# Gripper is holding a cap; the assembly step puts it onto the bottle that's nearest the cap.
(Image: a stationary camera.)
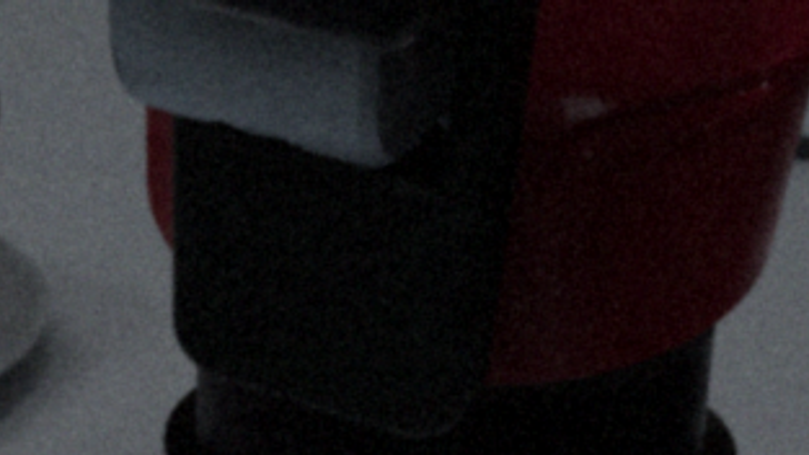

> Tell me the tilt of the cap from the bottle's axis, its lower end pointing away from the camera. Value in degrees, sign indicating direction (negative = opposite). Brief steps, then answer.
If it were straight, the cap would be seen about 74° from end-on
It's seen about 55° from end-on
Its upper end leans 74 - 55 = 19° nearer to the camera, so its lower end points further from the camera
Answer: +19

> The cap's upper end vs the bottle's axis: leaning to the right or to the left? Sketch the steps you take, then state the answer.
Lower end at (459, 184)
10 mm back along its center line: (472, 75)
If it were straight, that would be at (465, 58)
The difference has a component of 7.8 px to the right
At about 13.11 px/mm, that's 7.8 / 13.11 = 0.6 mm
Its upper end leans asin(0.6 / 10) = 3° that way, so its lower end points to the left
Answer: right

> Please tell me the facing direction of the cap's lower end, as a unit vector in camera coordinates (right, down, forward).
[-0.03, 0.70, 0.71]

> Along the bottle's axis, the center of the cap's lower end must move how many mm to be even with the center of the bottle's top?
10.0 mm

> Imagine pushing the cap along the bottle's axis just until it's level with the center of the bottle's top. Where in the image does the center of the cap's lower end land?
(454, 304)
